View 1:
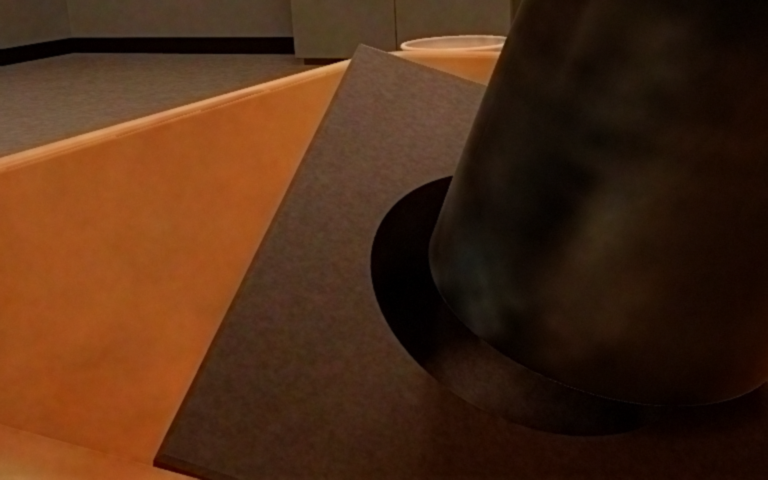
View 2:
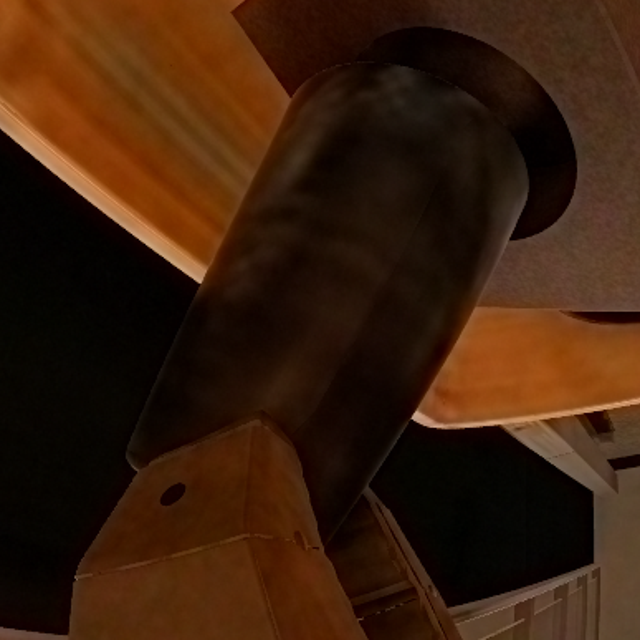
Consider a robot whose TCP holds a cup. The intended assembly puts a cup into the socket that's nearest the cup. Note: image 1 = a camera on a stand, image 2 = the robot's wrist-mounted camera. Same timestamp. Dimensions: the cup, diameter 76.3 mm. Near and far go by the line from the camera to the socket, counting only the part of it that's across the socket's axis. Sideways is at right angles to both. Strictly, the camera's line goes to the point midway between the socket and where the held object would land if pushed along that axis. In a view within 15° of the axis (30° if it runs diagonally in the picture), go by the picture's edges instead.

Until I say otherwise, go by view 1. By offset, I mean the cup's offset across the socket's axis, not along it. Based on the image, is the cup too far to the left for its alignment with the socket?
No
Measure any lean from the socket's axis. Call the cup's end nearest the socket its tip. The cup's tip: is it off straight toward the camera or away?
Toward, by 9°.
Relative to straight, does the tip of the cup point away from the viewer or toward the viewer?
toward
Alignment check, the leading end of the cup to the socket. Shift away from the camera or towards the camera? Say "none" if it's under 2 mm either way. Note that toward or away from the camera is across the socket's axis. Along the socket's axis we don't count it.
none
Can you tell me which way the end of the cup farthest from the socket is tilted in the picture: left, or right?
Left
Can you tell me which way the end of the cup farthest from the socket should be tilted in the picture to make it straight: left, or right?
Right
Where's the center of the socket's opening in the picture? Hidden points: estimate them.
(538, 288)
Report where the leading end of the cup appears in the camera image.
(603, 283)
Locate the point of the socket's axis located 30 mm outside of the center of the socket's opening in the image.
(587, 192)
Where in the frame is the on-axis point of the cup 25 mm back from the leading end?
(637, 183)
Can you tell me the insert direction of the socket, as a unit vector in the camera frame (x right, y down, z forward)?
[-0.21, 0.68, 0.70]
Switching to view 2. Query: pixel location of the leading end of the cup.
(402, 163)
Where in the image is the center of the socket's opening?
(451, 144)
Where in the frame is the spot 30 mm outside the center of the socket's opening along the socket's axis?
(397, 211)
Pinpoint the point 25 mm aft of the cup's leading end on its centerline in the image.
(370, 230)
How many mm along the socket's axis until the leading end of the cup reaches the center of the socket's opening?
10.4 mm
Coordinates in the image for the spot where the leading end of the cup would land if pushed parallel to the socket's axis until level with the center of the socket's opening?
(419, 143)
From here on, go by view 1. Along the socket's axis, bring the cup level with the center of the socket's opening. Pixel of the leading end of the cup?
(585, 313)
